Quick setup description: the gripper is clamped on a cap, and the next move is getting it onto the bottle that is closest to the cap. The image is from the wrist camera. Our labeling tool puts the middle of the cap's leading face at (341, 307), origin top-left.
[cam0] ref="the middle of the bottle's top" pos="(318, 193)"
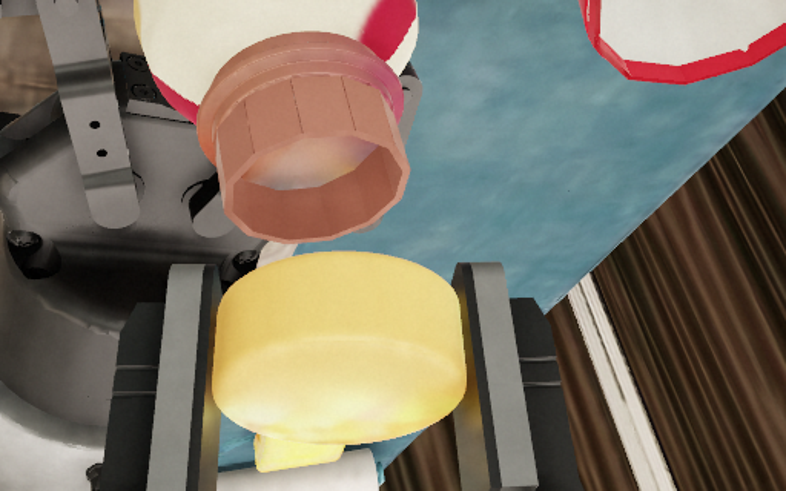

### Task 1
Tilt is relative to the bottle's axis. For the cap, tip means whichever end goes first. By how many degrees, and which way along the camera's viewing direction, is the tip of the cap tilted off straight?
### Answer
2.4° away from the camera

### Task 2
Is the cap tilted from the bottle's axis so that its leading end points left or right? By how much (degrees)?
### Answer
Right, 9.1°

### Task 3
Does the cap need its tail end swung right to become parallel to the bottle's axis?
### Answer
Yes

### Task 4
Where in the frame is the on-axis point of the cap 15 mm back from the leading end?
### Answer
(343, 393)

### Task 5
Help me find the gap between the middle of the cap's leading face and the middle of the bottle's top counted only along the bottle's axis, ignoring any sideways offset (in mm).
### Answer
23.1 mm

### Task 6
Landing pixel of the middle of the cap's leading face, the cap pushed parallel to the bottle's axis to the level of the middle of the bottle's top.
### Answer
(317, 192)

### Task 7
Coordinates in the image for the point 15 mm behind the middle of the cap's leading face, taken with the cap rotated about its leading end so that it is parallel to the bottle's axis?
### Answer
(359, 392)

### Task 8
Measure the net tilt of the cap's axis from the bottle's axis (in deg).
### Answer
9.4°
